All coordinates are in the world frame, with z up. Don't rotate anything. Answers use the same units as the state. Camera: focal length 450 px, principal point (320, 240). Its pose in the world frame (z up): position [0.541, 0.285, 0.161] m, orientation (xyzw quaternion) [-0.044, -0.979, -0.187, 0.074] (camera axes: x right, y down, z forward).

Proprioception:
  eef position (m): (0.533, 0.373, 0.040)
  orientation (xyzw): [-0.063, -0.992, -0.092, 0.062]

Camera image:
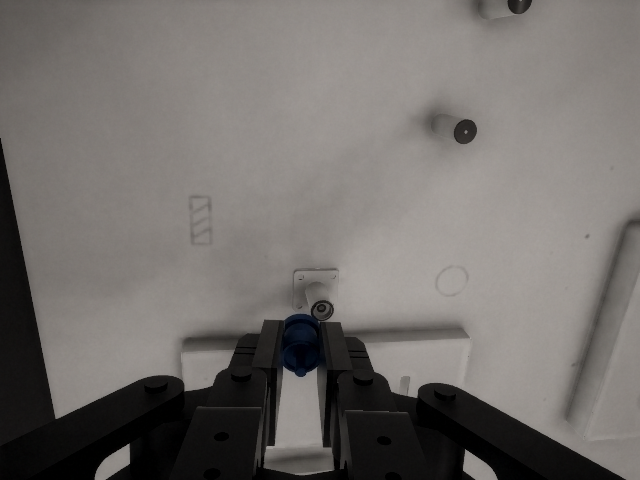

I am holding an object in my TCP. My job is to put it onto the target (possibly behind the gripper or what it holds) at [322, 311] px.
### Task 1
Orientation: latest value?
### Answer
[-0.063, -0.992, -0.092, 0.062]
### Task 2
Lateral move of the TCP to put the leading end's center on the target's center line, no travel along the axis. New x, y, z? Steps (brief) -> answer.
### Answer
Now at (0.533, 0.373, 0.040)
Move by (-0.008, -0.005, 0.000)
x: 0.533 - 0.008 = 0.525
y: 0.373 - 0.005 = 0.368
z: 0.040 + 0.000 = 0.040
So: (0.525, 0.368, 0.040)
